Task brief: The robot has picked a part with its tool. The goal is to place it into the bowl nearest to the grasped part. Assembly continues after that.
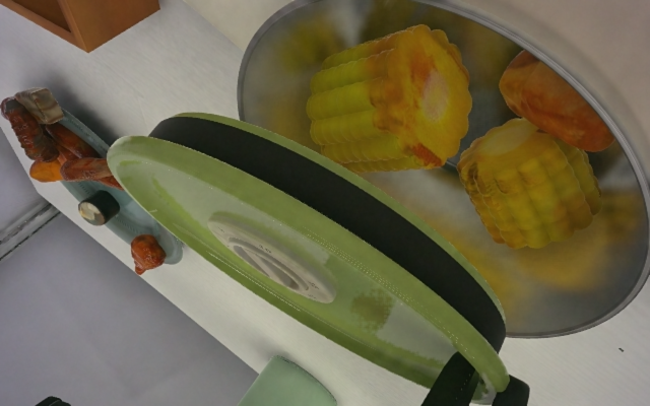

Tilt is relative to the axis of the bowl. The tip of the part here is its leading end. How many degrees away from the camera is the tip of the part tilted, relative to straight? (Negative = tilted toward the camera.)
-11°
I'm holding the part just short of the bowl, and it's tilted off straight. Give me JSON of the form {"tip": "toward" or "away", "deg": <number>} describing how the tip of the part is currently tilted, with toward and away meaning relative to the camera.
{"tip": "toward", "deg": 11}
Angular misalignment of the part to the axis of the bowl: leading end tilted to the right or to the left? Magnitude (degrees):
left, 7 degrees
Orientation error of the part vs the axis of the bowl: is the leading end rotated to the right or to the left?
left
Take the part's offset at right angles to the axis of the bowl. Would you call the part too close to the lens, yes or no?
No
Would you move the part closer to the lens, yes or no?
Yes
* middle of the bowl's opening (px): (404, 199)
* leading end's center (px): (321, 242)
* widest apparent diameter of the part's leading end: 397 px
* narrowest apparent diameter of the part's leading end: 112 px
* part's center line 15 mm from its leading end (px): (293, 286)
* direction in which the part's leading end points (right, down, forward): [0.51, -0.79, 0.33]
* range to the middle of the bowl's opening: 13.2 cm
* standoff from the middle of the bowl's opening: 17.0 mm
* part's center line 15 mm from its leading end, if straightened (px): (289, 280)
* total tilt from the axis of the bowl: 13 degrees
